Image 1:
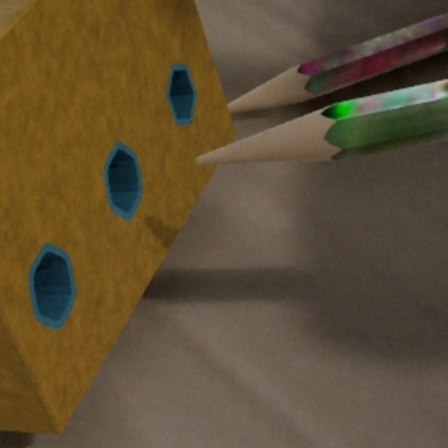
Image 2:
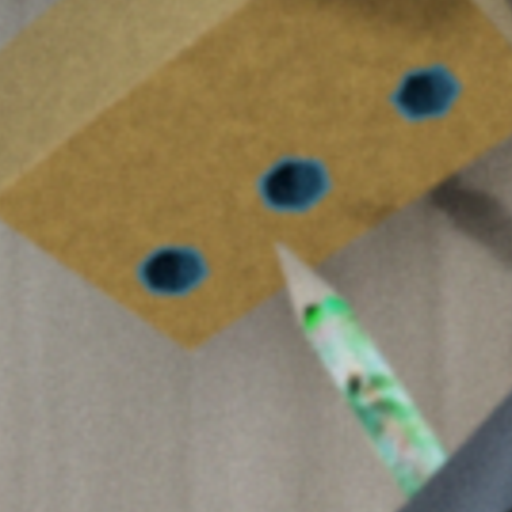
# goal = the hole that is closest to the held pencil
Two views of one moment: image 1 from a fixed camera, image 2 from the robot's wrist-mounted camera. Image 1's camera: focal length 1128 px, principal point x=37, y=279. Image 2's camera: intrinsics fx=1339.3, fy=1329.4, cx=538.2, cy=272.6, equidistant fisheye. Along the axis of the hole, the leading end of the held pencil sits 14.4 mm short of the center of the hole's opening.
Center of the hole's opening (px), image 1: x=123, y=181
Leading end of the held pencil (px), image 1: x=197, y=161
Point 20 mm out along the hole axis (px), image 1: x=248, y=172
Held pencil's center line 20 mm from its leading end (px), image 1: x=342, y=131
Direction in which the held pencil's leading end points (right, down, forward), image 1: [-0.91, 0.16, 0.39]
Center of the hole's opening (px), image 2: x=294, y=185
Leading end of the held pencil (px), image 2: x=279, y=244
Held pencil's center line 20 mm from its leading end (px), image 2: x=329, y=324
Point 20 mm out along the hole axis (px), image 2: x=317, y=274
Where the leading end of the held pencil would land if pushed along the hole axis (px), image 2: x=264, y=180
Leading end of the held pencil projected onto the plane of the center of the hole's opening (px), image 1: x=107, y=168
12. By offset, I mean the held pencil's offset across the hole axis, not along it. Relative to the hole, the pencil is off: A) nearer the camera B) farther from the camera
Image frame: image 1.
A
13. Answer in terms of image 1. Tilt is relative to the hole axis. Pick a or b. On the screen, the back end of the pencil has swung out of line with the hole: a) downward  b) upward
b
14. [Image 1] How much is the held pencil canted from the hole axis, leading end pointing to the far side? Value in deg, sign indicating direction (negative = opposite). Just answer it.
-11
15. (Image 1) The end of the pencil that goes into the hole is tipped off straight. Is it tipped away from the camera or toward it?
toward
